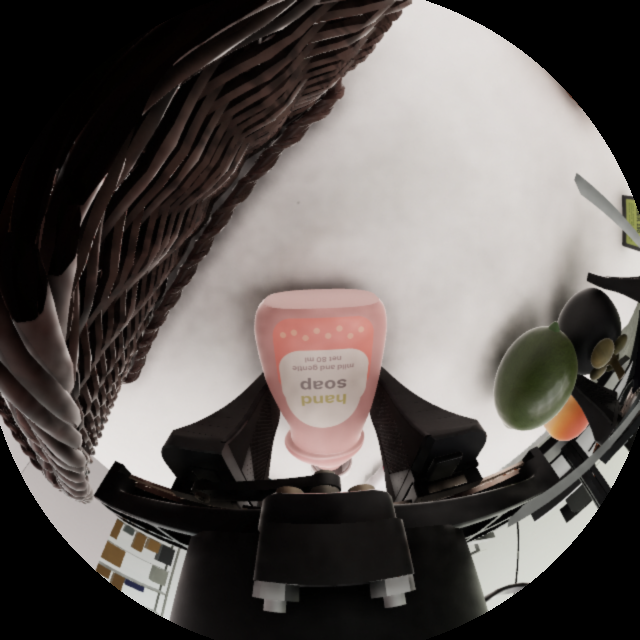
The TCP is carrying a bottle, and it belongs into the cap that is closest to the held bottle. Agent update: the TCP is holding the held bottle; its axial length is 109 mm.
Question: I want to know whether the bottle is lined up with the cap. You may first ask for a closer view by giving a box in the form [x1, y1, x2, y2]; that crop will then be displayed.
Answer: [290, 380, 400, 490]
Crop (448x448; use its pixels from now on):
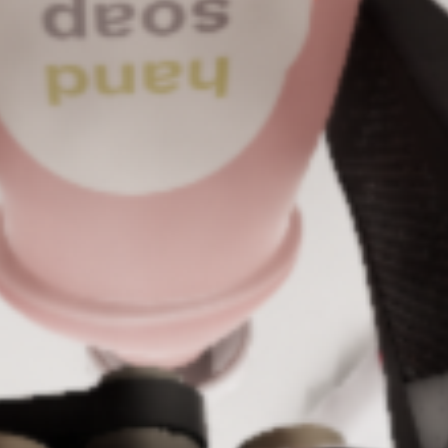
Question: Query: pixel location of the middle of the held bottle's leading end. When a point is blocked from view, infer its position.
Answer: [158, 321]
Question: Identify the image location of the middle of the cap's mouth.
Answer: [167, 326]
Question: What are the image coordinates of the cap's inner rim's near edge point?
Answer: [167, 386]
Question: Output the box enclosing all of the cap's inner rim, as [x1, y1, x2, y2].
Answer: [95, 270, 240, 385]
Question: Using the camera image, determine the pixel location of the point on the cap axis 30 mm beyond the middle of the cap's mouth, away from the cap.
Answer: [170, 215]
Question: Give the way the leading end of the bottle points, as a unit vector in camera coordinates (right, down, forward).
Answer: [0.02, 0.92, 0.38]
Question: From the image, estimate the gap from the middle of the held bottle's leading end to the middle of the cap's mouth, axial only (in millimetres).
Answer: 3.4 mm
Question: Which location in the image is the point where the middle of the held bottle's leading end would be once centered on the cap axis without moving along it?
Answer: [168, 315]
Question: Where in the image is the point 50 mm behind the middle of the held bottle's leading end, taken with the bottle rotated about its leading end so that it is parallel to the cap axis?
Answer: [159, 107]
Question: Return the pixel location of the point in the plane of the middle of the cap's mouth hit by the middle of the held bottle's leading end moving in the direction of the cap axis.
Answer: [158, 332]
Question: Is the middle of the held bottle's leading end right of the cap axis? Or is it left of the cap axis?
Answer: left
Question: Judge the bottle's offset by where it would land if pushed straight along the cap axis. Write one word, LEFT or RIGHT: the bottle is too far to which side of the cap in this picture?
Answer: LEFT
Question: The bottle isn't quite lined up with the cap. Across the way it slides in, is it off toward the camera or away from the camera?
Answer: toward
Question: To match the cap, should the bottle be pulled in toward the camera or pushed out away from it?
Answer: Pushed out
